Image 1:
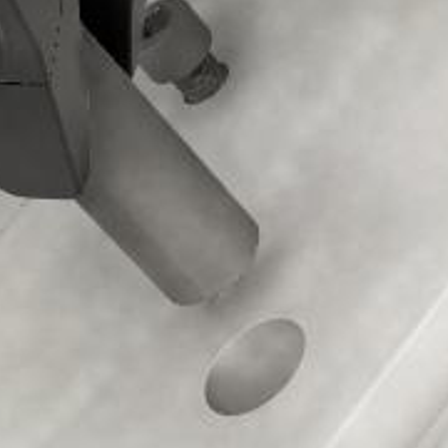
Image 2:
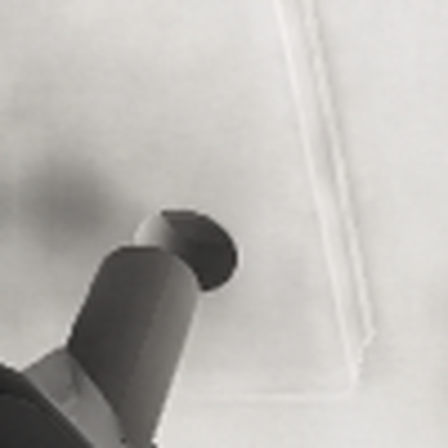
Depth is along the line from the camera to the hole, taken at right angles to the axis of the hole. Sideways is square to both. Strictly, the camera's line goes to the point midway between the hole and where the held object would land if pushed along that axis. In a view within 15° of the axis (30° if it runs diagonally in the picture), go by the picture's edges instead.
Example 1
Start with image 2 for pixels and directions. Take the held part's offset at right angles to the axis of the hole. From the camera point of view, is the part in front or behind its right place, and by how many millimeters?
In front, 5.0 mm

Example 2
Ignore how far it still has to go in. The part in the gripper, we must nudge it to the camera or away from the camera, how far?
Away from the camera, 5.0 mm.

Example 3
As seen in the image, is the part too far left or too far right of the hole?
Too far left
